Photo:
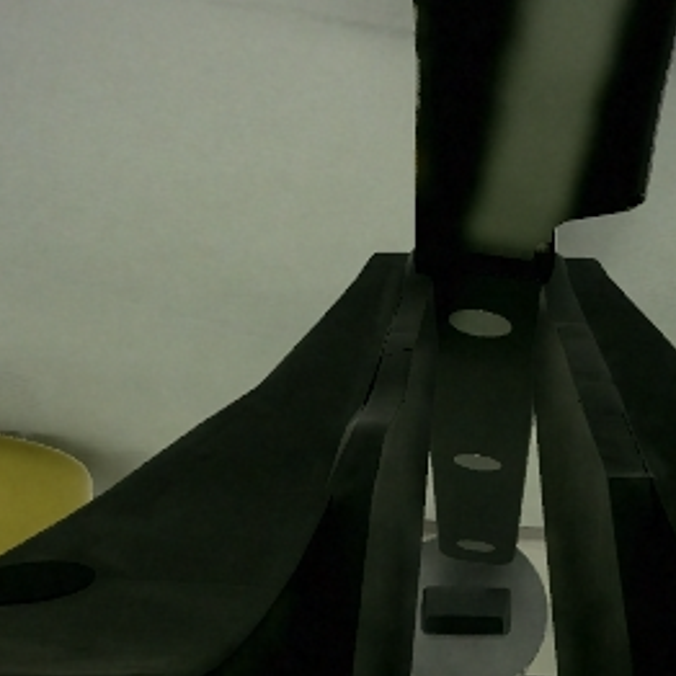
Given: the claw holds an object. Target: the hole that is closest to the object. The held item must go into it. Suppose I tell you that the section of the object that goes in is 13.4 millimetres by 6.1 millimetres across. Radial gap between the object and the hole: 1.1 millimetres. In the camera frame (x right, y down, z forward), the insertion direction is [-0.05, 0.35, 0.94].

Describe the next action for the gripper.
Tilt the object's tail end 3.3 degrees down in the image, pivoting on its leading end. Roll it 7.2 degrees counterclockwise, as seen from its tail end. Move the object 2 mm left and 11 mm down in the image. Then push it straight in.

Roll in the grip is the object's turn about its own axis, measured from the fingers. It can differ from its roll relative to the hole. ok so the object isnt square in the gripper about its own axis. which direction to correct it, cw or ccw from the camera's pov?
ccw

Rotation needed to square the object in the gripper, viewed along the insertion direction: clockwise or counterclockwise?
Counterclockwise

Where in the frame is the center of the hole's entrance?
[466, 610]

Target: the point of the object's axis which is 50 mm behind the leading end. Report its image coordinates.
[481, 461]

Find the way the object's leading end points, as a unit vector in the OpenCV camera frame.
[-0.04, 0.40, 0.91]

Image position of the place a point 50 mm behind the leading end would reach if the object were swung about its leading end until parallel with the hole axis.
[485, 481]
